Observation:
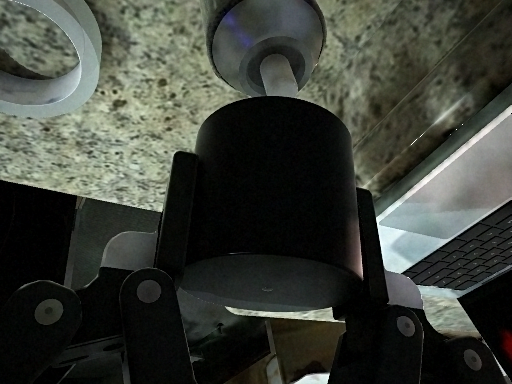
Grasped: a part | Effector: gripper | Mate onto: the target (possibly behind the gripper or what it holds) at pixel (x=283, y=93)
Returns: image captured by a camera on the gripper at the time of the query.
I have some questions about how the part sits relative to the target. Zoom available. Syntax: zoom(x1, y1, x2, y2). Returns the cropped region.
zoom(190, 10, 430, 250)
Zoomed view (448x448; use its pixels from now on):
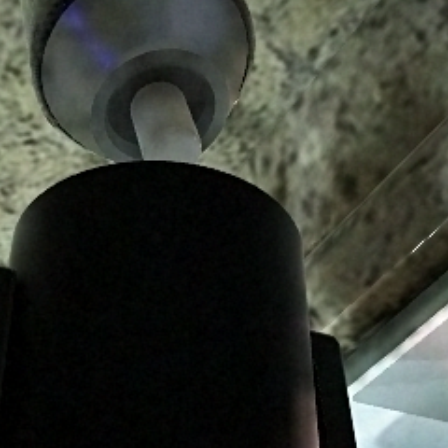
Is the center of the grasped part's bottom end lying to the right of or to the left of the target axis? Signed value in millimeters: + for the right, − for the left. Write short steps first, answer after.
Leading end at [155, 262], target at [173, 155]
Gap along the axis ≈ 27.0 mm
Pushed straight on, it lands at [130, 167]
Its miss has a component of 45.0 px to the left
Scale that way ≈ 5.01 px/mm
Offset = 45.0 / 5.01 = 9.0 mm
So: -9.0
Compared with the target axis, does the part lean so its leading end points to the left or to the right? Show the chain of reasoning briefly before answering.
Leading end at [155, 262]
30 mm back along its center line: [148, 415]
If it were straight, that would be at [192, 400]
The difference has a component of 47.9 px to the left
At about 6.39 px/mm, that's 47.9 / 6.39 = 7.5 mm
Its tail end leans asin(7.5 / 30) = 14° that way, so its leading end points to the right
So: right
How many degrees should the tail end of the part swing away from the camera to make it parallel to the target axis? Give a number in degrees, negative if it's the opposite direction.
-4
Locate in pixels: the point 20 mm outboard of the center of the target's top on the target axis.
[196, 222]
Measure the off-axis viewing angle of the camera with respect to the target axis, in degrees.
40
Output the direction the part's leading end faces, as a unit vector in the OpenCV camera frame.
[0.06, -0.86, 0.51]
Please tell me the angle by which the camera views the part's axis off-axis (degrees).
53
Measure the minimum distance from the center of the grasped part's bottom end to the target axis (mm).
9.0
